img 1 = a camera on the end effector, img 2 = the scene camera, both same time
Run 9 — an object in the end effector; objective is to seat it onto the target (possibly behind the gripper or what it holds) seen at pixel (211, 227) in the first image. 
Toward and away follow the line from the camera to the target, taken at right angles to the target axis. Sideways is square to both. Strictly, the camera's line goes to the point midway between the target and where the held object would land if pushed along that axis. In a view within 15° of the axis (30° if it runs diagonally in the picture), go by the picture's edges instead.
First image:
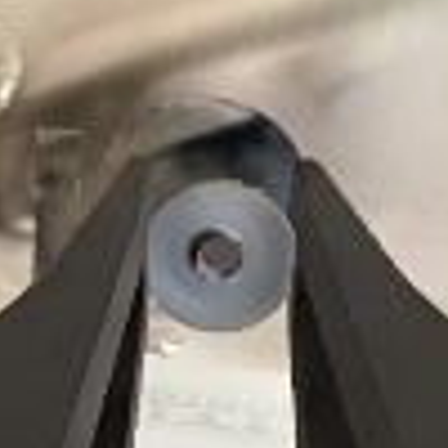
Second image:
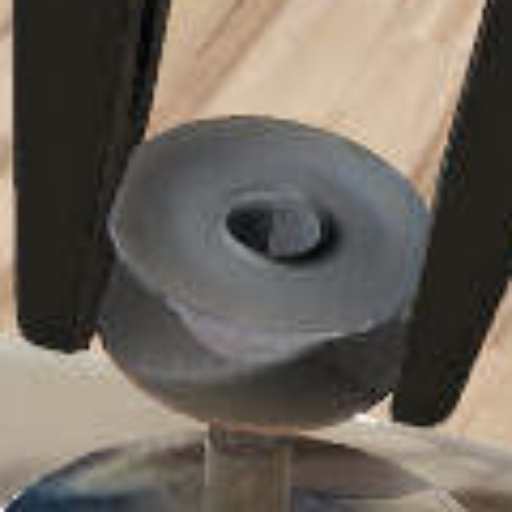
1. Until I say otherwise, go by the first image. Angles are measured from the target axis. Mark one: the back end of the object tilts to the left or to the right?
left
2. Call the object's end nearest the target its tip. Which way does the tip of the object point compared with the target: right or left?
Right
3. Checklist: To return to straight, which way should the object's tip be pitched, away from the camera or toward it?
The tip should be pitched 11° toward the camera.
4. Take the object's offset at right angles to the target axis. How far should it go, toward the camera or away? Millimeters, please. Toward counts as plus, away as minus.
+0.8 mm
